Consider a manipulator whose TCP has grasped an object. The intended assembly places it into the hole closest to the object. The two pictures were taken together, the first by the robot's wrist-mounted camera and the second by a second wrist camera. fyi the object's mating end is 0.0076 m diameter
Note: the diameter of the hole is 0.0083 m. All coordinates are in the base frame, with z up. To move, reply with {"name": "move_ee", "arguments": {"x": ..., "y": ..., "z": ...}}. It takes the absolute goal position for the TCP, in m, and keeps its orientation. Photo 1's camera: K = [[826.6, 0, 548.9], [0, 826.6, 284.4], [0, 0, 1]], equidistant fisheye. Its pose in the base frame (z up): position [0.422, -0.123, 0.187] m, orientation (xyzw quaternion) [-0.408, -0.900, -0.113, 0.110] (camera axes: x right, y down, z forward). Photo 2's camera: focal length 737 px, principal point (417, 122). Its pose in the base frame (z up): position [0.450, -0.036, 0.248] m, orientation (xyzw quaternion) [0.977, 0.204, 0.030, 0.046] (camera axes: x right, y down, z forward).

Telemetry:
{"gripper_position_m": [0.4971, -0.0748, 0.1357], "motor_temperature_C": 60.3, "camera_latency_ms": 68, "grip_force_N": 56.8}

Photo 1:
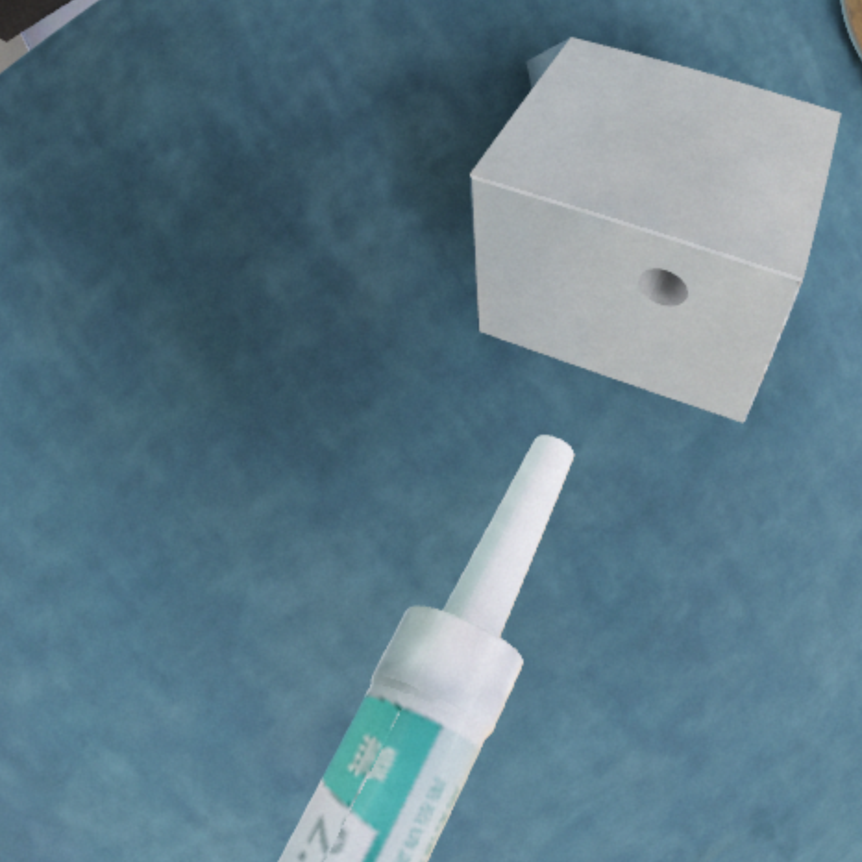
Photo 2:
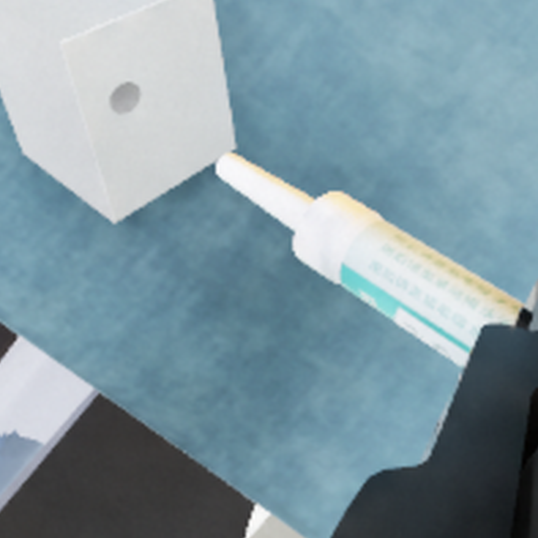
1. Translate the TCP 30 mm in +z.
{"name": "move_ee", "arguments": {"x": 0.4971, "y": -0.0748, "z": 0.1657}}
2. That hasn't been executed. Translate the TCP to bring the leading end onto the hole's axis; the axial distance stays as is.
{"name": "move_ee", "arguments": {"x": 0.4939, "y": -0.0723, "z": 0.1405}}
